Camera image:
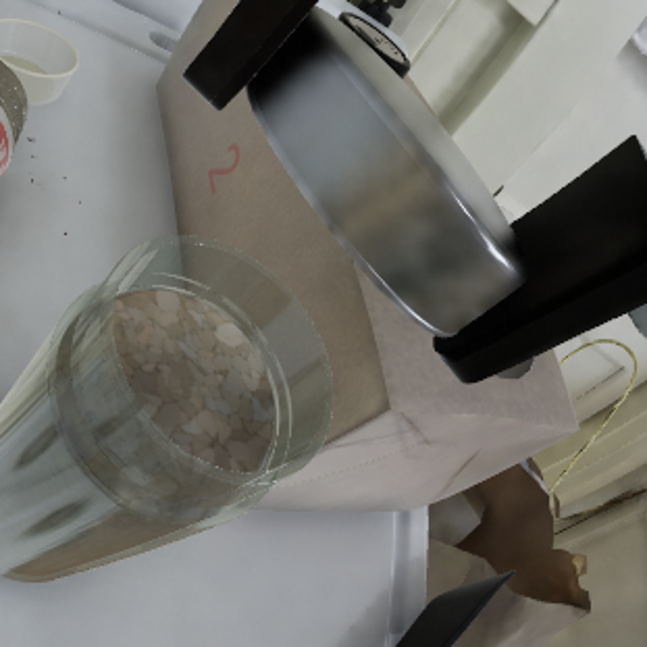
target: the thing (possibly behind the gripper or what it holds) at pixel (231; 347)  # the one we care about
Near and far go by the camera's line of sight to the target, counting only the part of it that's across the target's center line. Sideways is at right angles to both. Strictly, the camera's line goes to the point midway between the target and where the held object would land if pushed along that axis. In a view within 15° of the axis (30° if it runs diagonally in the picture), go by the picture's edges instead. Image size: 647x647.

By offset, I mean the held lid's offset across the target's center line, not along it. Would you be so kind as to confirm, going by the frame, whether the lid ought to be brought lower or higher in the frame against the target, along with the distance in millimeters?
Lower, 2.5 mm
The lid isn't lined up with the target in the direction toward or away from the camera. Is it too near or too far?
Too far
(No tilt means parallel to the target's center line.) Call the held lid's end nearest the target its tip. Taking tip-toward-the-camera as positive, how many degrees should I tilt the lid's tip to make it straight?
-10 degrees
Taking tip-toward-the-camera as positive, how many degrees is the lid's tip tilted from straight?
10 degrees
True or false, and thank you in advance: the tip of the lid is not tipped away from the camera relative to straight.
True
